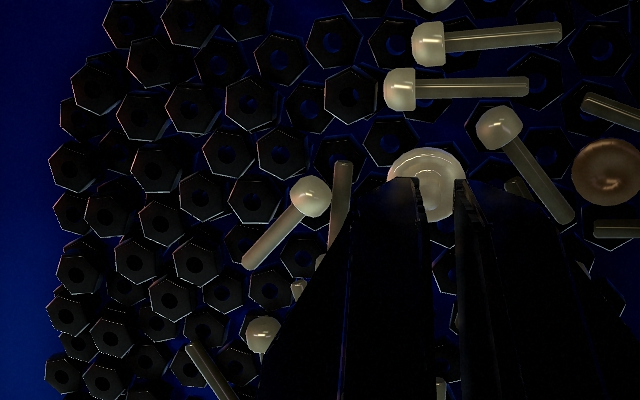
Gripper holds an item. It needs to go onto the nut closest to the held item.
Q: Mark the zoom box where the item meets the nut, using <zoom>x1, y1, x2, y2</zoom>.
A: <zoom>330, 120, 490, 280</zoom>
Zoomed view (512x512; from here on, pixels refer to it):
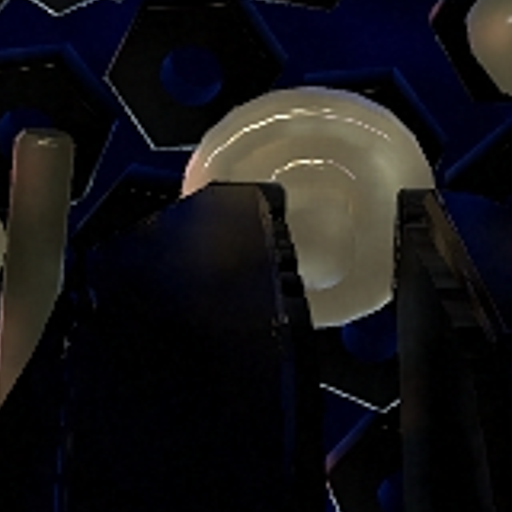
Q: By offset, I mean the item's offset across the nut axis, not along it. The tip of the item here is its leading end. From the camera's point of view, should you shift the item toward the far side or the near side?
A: The near side
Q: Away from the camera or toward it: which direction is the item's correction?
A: Toward the camera.
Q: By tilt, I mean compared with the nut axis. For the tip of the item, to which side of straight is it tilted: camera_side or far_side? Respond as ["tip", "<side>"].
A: ["tip", "camera_side"]
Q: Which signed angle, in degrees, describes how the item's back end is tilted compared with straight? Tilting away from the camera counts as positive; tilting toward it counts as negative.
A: +6.8°
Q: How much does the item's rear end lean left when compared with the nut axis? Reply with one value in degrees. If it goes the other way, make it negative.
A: -10.1
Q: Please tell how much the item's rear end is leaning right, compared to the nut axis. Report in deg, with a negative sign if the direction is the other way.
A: 10.1
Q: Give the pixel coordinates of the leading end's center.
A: (306, 202)
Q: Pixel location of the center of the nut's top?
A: (353, 161)
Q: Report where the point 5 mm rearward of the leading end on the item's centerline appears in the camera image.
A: (313, 251)
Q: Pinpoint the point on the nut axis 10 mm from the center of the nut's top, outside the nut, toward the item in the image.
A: (338, 225)
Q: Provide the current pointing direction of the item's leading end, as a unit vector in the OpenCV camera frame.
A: [0.06, -0.46, 0.89]
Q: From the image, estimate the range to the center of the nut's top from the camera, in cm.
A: 11.6 cm
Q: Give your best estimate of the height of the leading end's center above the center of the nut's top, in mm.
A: 4.5 mm
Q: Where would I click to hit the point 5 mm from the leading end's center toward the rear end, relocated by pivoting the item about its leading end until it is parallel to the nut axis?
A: (296, 235)
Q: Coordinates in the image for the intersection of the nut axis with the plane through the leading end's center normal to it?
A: (346, 189)
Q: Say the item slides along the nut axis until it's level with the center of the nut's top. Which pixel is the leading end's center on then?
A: (314, 174)
